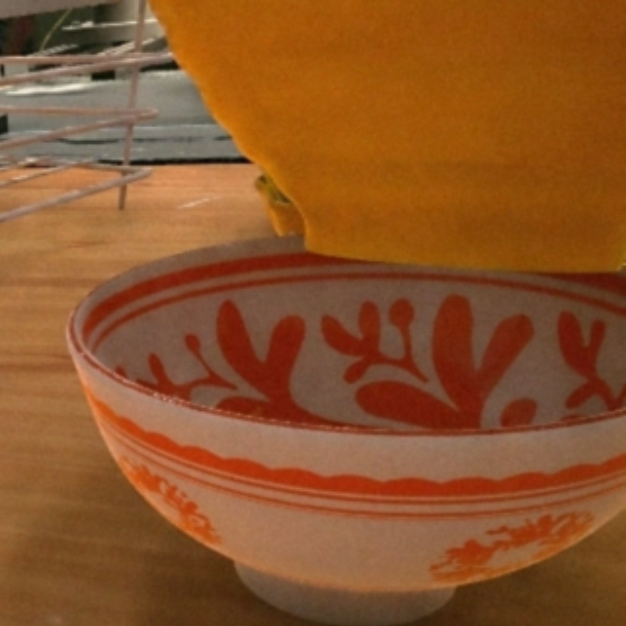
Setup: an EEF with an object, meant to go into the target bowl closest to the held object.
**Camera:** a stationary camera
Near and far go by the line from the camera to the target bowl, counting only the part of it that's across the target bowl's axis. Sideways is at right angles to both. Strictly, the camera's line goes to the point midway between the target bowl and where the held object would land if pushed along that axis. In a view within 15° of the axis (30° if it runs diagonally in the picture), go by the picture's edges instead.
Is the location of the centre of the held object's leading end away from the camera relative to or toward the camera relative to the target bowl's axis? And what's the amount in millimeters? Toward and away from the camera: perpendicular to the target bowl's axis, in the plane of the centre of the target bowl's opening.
12.3 mm away

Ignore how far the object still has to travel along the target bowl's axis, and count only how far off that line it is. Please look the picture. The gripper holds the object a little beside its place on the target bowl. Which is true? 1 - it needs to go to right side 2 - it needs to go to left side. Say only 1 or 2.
2

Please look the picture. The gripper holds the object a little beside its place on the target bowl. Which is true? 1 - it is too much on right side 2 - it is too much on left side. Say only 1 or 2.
1

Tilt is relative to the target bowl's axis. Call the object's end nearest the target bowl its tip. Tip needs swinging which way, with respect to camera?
Away from the camera.

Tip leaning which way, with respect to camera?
Toward the camera.

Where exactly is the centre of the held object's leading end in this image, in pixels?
[453, 257]

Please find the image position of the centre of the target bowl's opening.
[365, 307]

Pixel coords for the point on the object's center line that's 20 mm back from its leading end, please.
[472, 148]

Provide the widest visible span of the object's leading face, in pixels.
319

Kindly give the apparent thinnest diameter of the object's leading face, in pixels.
18

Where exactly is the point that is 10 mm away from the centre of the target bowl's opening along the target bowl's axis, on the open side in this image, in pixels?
[369, 256]

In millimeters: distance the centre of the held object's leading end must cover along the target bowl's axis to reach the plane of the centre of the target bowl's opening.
6.7 mm

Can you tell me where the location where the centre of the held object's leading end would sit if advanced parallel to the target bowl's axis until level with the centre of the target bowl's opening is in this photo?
[449, 290]

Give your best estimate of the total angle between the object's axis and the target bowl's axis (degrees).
12.3
